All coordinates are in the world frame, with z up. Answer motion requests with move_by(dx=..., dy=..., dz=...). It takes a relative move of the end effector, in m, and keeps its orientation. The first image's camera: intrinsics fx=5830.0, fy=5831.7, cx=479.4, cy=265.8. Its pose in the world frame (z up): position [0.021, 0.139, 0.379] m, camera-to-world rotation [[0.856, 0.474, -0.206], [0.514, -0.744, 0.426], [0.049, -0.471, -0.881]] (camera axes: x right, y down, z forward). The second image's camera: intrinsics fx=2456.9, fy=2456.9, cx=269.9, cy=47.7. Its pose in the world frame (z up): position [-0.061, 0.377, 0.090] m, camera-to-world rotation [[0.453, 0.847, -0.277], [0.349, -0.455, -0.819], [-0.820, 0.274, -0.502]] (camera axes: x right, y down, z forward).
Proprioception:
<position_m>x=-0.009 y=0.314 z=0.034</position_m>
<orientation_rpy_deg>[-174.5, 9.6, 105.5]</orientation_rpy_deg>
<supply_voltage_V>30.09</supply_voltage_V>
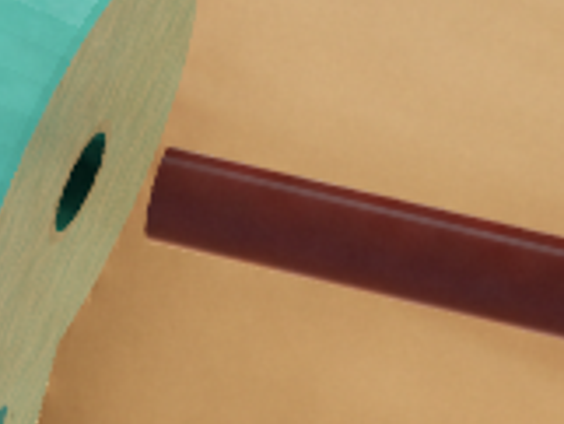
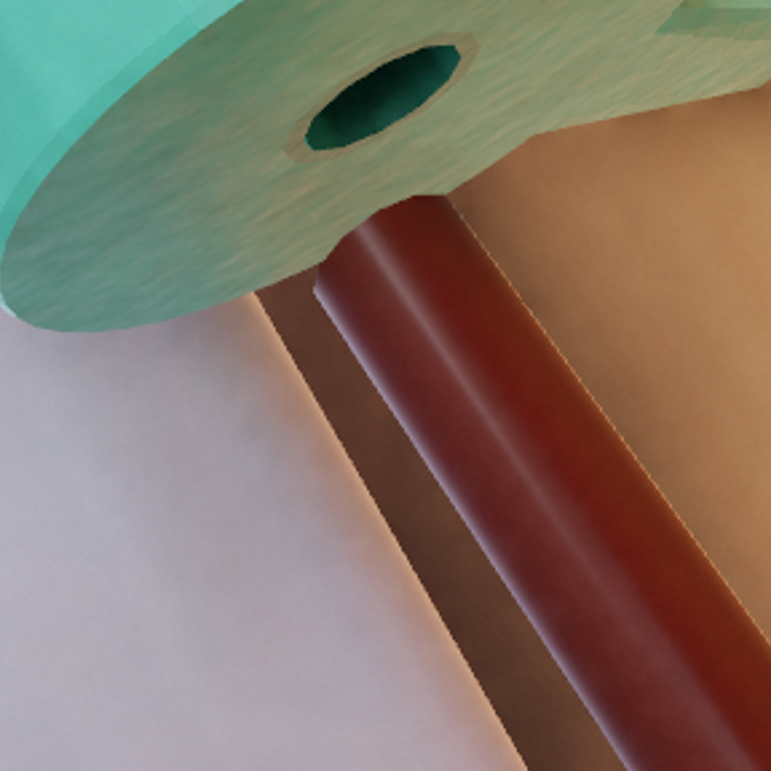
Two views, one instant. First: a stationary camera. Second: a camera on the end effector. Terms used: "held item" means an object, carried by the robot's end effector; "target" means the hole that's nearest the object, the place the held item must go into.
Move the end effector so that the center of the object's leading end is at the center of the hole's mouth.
move_by(dx=-0.006, dy=0.000, dz=-0.004)
